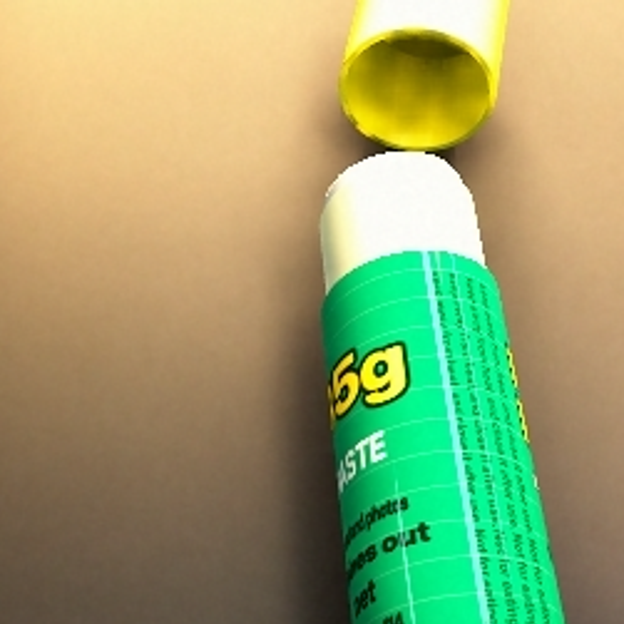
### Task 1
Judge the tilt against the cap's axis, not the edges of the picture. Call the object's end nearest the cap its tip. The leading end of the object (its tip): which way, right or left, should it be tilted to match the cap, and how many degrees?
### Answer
Right, 15°
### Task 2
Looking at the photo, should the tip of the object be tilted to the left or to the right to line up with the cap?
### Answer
To the right.
